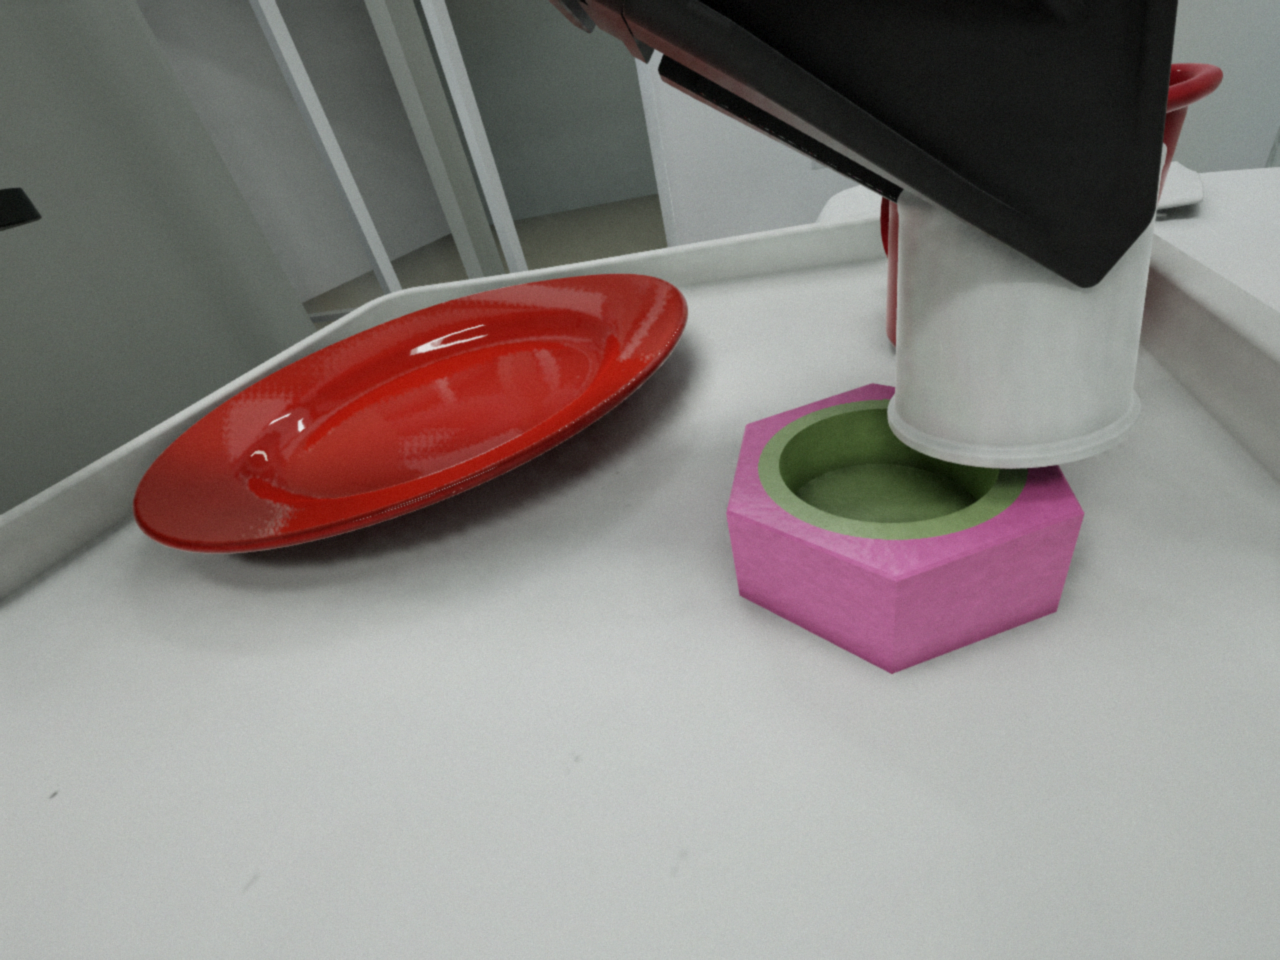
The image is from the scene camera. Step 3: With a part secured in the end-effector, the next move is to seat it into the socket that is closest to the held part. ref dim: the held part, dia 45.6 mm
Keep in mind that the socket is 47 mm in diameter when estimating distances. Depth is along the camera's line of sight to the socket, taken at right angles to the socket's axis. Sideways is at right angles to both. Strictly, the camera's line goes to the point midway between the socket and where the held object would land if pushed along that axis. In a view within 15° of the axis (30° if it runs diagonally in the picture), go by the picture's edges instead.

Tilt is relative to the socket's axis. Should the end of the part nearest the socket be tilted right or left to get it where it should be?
left
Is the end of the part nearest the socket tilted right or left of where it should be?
right
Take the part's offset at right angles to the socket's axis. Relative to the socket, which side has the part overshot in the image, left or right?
Right
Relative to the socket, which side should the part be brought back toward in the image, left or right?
Left
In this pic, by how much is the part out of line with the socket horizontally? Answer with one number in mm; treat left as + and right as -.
-23 mm
